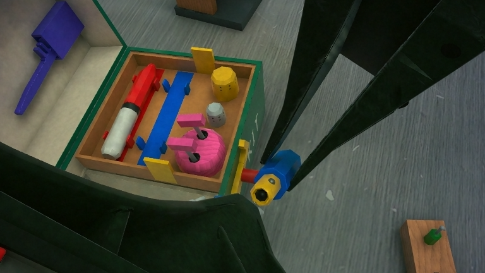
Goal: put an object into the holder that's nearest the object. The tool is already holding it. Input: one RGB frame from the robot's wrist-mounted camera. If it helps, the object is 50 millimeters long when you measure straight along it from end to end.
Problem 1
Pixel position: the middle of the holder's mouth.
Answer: [260, 196]

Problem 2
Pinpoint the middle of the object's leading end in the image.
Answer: [262, 212]

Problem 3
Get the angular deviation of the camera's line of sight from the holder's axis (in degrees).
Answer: 27.5

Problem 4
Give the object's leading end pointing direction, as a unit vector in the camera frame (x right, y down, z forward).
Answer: [0.57, 0.23, 0.79]

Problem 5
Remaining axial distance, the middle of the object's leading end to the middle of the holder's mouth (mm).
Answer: 5.4 mm

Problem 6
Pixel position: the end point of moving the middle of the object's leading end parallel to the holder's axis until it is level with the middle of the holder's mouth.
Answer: [265, 208]

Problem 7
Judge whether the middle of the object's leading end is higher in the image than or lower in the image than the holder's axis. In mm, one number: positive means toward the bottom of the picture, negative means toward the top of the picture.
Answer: 5.7

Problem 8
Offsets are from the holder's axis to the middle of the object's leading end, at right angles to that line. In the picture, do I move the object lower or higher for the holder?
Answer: Move it higher in the picture.

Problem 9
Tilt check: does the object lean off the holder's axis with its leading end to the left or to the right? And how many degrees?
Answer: Hard to tell from this view: somewhere between 4.0 degrees right and 58.0 degrees right. A closer look or another angle would help.

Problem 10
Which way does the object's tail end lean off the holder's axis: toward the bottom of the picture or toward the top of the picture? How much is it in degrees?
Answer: Can't tell exactly from this view: probably between 50.0 degrees up and 4.0 degrees down. I'd look again from closer, or from another side.

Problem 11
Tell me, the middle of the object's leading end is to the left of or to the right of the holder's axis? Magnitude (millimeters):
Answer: 2.7 mm right
